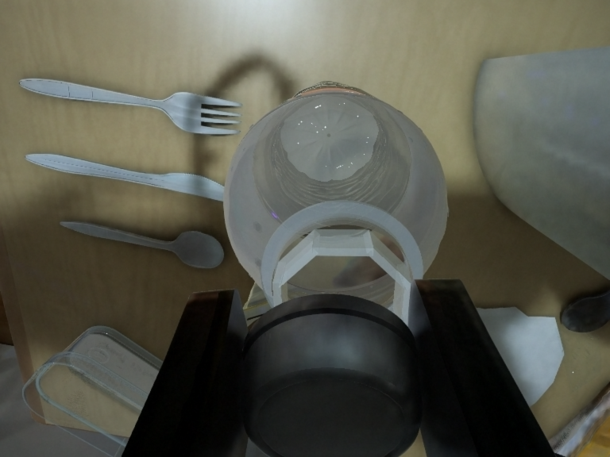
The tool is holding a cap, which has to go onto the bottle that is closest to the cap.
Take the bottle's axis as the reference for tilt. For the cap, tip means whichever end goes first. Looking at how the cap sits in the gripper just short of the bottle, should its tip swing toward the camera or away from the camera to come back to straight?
Its tip should swing 5° away from the camera.

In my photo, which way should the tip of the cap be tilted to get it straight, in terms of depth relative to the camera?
Away from the camera

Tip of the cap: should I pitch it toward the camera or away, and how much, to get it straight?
Away, 5°

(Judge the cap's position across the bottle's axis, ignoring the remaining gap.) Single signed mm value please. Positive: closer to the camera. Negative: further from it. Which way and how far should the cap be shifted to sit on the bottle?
8.4

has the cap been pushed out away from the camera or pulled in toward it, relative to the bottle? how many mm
pushed out away from the camera, 8.4 mm

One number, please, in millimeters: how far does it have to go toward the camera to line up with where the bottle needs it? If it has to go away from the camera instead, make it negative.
+8.4 mm

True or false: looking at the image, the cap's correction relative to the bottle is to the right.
True

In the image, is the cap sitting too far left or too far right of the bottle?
Left

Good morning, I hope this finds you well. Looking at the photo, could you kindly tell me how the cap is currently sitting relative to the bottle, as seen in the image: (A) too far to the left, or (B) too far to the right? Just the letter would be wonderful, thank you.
A
